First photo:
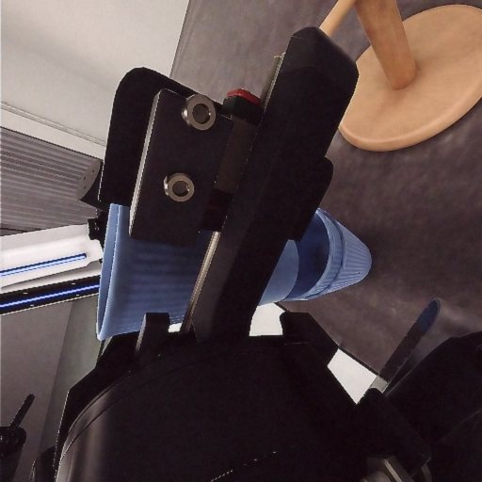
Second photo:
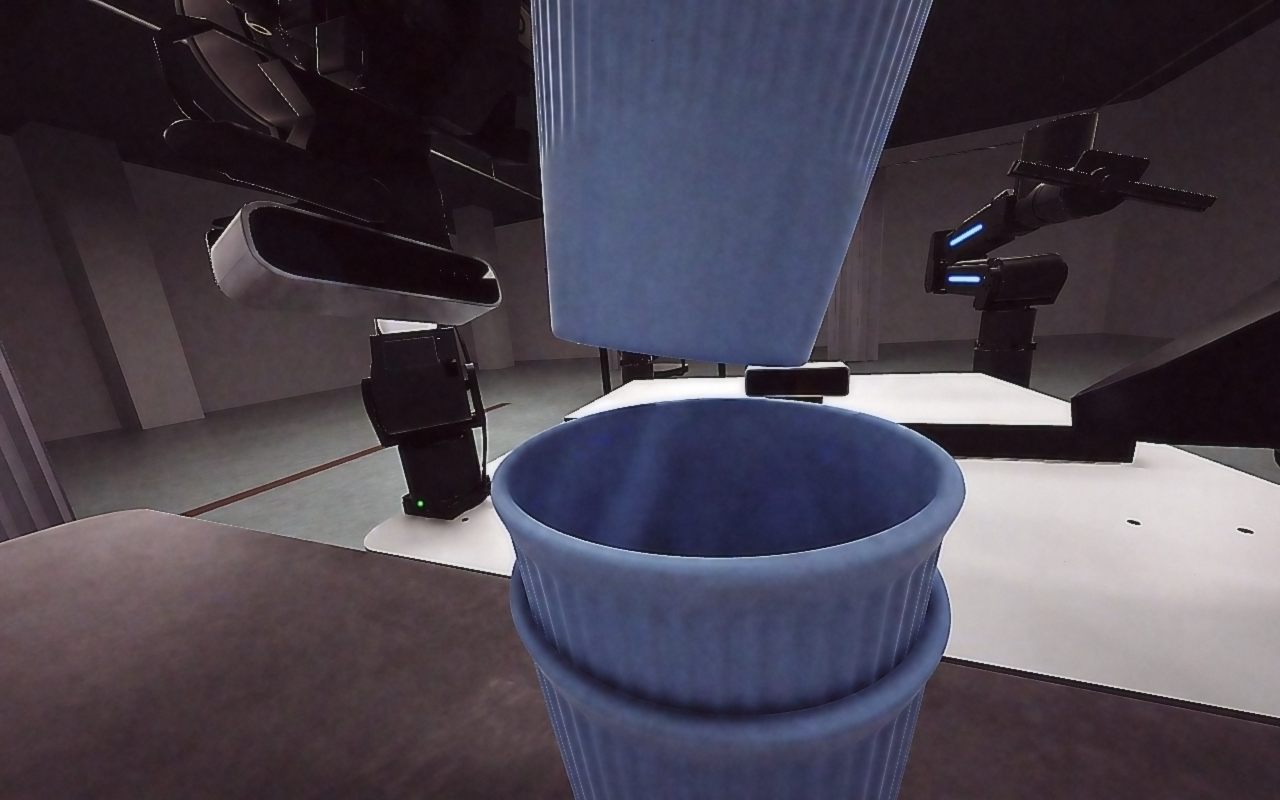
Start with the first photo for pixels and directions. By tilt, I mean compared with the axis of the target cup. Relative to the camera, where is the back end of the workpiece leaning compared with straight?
Away from the camera
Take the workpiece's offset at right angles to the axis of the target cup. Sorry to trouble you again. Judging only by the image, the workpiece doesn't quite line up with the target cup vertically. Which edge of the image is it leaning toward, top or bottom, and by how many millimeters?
Bottom, 12.7 mm
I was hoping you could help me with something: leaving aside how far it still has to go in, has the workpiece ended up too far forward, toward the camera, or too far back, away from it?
forward
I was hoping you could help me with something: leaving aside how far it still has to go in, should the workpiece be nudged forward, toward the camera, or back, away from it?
back
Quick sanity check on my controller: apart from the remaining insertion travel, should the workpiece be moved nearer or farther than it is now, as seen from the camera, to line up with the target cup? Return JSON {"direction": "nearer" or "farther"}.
{"direction": "farther"}
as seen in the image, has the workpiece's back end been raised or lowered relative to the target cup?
it's been lowered.
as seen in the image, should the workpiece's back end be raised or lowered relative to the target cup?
it should be raised.
